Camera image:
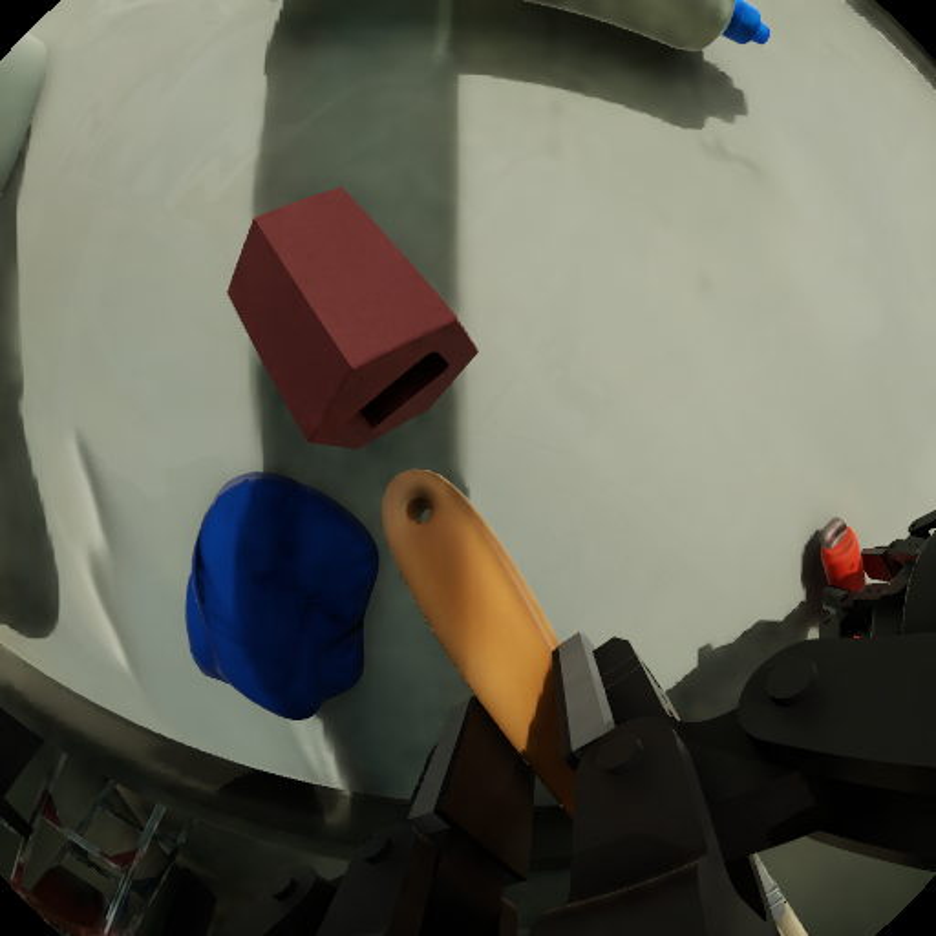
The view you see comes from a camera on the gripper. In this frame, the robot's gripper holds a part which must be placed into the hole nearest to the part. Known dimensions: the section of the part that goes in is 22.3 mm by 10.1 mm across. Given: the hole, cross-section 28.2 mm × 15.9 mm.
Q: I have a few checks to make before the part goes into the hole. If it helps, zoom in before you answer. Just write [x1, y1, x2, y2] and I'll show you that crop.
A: [200, 230, 700, 730]
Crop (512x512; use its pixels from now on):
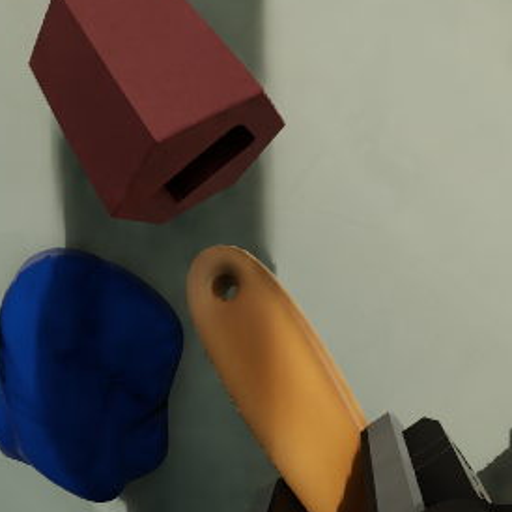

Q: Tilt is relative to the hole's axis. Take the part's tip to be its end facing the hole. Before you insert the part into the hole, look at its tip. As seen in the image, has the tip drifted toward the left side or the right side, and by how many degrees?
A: The right side, 3 degrees

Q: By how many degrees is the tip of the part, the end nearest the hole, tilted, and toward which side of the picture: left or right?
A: 3° to the right

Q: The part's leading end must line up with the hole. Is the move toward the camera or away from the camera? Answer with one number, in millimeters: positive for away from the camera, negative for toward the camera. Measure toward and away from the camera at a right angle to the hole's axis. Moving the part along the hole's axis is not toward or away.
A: -1.3

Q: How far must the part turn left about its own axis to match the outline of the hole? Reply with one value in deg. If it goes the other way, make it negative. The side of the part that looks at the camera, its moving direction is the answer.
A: 7

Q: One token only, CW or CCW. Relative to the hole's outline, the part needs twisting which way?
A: CCW

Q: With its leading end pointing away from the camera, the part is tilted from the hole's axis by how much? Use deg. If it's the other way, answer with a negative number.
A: 18

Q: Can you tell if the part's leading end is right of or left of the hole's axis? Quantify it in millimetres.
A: left, 11.3 mm

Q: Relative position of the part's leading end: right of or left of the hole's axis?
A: left
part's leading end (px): [208, 254]
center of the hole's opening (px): [204, 166]
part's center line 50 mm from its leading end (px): [321, 442]
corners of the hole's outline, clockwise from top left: [148, 198], [240, 121], [257, 139], [175, 205]
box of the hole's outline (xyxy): [148, 121, 257, 205]
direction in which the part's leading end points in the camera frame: [-0.50, -0.74, 0.44]
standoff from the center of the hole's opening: 18.4 mm
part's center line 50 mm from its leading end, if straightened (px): [331, 425]
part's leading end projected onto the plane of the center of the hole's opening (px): [168, 194]
